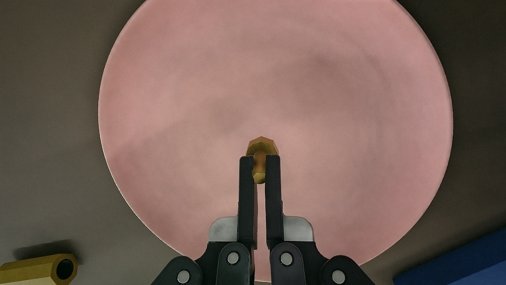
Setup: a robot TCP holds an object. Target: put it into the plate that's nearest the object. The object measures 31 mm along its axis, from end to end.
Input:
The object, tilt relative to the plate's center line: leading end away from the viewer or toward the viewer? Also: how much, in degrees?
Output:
3.9° away
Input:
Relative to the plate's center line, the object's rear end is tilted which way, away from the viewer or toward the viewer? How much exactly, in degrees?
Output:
3.9° toward
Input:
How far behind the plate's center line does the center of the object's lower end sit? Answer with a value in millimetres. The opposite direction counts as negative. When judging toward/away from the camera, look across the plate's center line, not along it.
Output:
-8.1
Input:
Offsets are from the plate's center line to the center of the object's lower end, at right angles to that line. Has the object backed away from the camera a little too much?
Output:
No
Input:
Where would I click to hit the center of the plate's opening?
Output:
(262,155)
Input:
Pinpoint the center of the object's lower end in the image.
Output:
(262,150)
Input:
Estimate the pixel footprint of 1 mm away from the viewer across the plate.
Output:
1.6
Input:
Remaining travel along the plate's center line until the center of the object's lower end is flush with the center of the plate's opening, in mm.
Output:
10.8 mm
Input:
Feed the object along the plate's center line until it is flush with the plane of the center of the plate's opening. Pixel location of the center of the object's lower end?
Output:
(264,142)
